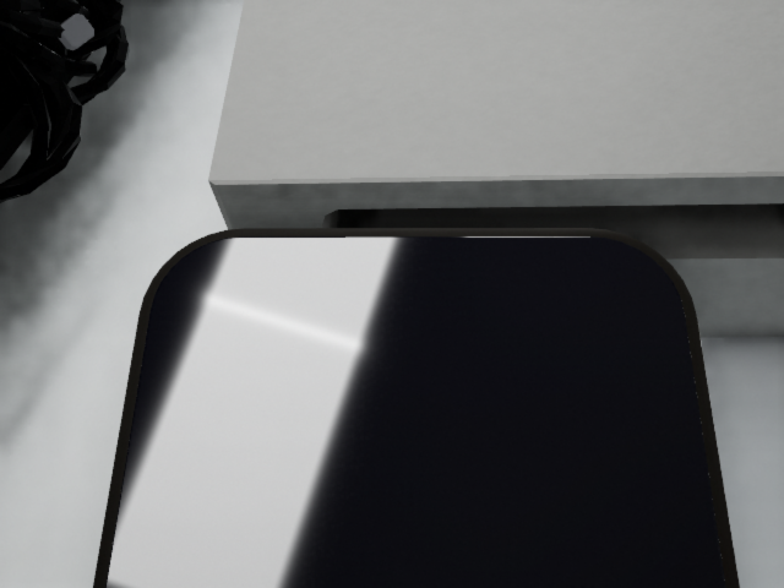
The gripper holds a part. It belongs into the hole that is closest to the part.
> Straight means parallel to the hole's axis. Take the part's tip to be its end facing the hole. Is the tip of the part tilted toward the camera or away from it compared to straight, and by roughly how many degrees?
Toward the camera, 7.9°

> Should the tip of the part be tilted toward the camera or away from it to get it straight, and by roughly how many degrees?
Away from the camera, 7.9°

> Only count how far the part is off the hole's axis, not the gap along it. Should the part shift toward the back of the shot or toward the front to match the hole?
Toward the back

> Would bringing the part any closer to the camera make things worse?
Yes

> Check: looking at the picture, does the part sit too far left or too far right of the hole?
Too far left
